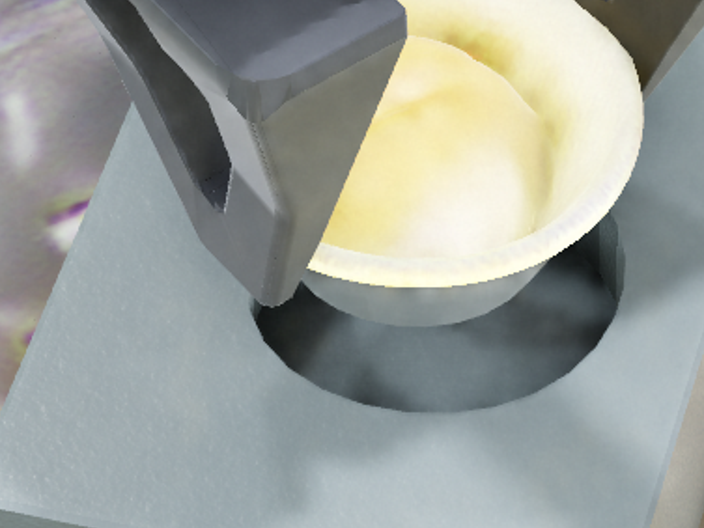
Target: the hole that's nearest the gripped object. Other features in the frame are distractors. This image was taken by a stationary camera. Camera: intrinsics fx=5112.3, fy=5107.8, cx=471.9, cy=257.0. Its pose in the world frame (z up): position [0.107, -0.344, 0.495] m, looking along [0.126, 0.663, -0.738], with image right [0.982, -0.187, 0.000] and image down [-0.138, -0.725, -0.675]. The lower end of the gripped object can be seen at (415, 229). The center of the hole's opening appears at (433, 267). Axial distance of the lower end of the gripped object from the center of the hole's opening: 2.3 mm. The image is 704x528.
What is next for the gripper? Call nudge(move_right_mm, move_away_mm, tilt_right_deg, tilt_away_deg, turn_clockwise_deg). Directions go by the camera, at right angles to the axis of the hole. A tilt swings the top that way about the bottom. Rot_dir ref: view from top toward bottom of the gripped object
nudge(2.2, -4.2, -1, 1, 0)
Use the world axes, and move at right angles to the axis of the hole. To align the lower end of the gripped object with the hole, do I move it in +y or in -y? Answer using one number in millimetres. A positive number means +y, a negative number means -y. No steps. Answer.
-4.5
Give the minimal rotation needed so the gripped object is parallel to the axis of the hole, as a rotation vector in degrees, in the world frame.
[-1, -1, 0]
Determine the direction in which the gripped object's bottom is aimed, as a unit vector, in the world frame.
[-0.01, 0.02, -1.00]
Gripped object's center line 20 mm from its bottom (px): (416, 116)
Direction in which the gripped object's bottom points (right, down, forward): [-0.02, 0.66, 0.75]
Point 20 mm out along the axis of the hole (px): (432, 153)
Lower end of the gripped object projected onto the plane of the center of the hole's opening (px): (415, 242)
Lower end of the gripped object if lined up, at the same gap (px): (433, 254)
